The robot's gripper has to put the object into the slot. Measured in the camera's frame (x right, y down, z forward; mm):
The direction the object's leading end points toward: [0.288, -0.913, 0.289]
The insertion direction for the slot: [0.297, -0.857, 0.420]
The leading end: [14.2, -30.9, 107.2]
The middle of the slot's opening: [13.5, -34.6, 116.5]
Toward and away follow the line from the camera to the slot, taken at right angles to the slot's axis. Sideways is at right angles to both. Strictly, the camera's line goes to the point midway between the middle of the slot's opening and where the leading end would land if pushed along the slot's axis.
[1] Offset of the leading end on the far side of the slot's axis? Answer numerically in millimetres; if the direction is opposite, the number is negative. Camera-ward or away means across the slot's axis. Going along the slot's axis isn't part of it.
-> -7.0

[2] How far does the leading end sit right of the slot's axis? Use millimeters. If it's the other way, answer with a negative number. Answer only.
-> 2.2

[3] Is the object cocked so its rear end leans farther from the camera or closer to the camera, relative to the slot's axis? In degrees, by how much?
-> Farther, 8°
